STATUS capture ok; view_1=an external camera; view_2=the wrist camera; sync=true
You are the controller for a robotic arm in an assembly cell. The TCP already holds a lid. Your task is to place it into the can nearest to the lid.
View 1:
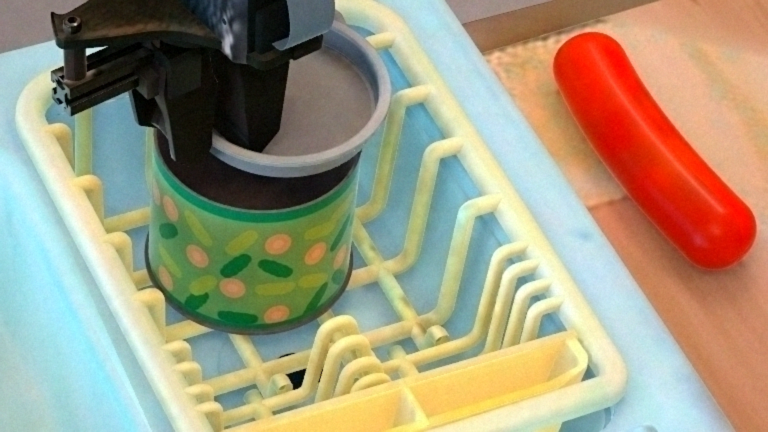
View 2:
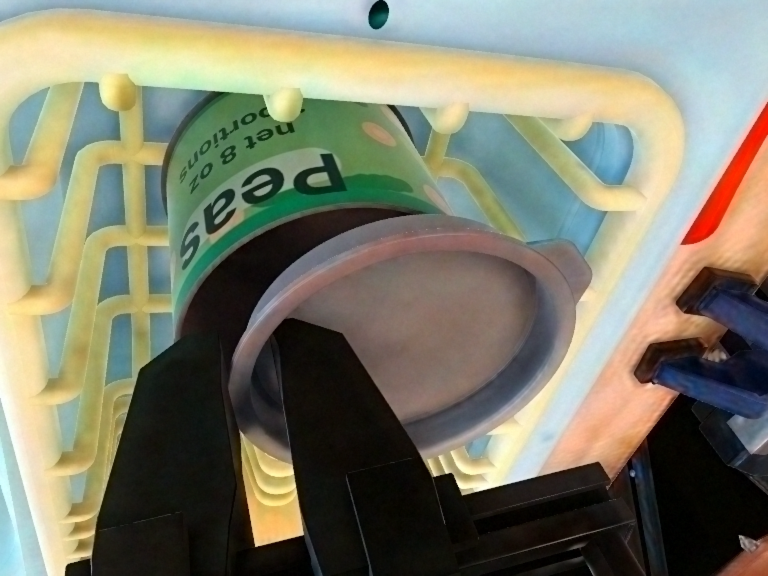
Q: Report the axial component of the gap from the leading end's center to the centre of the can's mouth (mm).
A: 5.2
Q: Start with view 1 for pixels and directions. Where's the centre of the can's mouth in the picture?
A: (258, 136)
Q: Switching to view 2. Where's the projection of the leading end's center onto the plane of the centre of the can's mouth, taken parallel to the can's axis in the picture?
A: (388, 315)
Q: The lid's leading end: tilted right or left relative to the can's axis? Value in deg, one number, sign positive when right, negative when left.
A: 1
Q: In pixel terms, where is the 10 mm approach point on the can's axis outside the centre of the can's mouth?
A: (351, 370)
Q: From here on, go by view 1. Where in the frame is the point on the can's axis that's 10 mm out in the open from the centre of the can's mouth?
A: (260, 113)
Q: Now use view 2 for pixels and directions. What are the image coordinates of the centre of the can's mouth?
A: (339, 333)
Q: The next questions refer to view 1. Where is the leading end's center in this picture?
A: (281, 107)
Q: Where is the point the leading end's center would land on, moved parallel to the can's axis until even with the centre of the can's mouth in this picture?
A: (280, 119)
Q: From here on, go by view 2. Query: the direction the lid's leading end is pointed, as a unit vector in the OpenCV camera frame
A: [-0.25, -0.68, 0.69]
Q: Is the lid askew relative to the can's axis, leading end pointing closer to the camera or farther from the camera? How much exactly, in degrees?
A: 1° closer
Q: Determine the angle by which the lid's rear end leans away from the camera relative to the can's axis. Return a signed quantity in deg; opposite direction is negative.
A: 1
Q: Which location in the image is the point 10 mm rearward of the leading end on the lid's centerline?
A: (409, 372)
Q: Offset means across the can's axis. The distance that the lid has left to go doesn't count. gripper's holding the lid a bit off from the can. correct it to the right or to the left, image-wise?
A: to the left
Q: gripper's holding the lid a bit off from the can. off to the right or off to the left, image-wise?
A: to the right
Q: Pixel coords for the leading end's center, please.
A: (395, 333)
